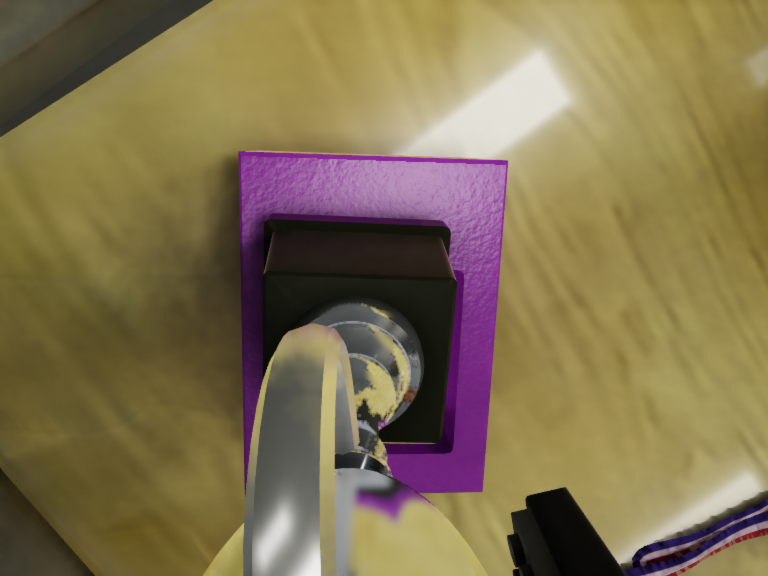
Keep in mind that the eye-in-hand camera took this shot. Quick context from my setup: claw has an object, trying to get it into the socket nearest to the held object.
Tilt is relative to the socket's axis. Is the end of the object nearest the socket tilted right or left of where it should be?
right

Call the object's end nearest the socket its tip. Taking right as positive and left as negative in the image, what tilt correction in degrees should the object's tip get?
-2°

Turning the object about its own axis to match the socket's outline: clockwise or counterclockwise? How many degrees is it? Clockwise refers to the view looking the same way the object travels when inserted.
1 deg counterclockwise

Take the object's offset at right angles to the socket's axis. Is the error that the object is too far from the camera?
No

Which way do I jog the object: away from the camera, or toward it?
away

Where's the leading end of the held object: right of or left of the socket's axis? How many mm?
1.7 mm left

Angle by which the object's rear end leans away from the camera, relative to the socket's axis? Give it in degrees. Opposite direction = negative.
5

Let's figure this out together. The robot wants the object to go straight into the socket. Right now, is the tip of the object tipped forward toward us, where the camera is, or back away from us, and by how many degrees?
Forward toward us, 5 degrees.

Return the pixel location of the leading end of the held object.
(353, 309)

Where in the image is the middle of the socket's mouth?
(369, 364)

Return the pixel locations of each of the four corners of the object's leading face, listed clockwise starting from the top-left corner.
(267, 212), (446, 220), (430, 394), (267, 391)

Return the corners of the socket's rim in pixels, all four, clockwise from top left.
(277, 267), (464, 270), (452, 453), (278, 455)

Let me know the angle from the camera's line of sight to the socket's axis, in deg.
21

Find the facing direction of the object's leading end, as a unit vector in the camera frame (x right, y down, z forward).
[-0.07, -0.31, 0.95]

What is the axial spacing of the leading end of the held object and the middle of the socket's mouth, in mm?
5.4

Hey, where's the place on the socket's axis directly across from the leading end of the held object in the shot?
(371, 371)

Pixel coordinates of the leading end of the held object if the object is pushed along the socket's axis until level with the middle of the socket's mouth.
(353, 304)
